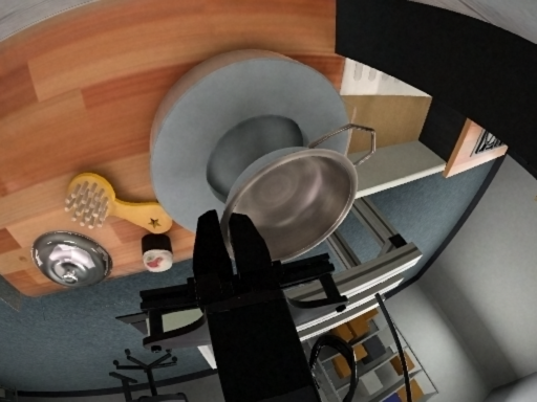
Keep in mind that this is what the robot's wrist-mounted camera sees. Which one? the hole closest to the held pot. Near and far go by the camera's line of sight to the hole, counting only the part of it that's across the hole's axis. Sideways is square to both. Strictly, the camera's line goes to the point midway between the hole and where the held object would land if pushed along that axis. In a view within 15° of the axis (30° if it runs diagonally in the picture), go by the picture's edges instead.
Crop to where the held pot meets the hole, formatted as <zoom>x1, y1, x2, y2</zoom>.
<zoom>160, 60, 360, 260</zoom>
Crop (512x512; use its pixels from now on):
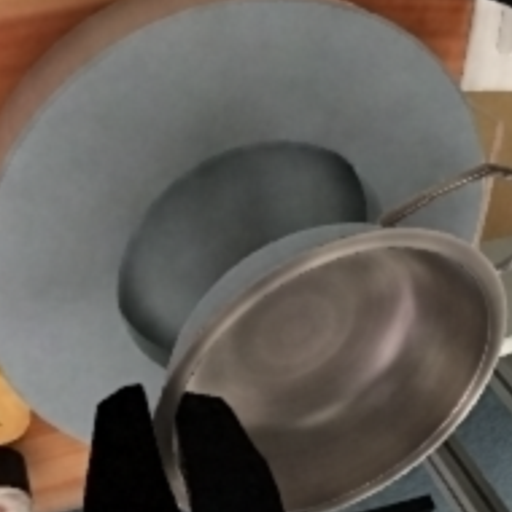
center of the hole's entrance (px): (259, 273)
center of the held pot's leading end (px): (295, 329)
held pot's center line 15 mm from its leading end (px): (319, 364)
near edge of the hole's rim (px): (189, 169)
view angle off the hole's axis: 41.0°
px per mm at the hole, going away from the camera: 2.8
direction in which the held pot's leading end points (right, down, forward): [-0.39, -0.64, 0.66]
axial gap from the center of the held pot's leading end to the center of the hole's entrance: 13.9 mm
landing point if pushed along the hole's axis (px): (275, 299)
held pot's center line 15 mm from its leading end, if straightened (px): (318, 365)
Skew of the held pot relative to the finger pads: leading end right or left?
left
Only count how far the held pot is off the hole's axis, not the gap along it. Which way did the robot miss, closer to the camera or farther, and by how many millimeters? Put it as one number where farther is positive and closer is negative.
+11.4 mm
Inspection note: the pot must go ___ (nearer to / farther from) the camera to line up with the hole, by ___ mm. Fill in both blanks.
Nearer to, 11.4 mm
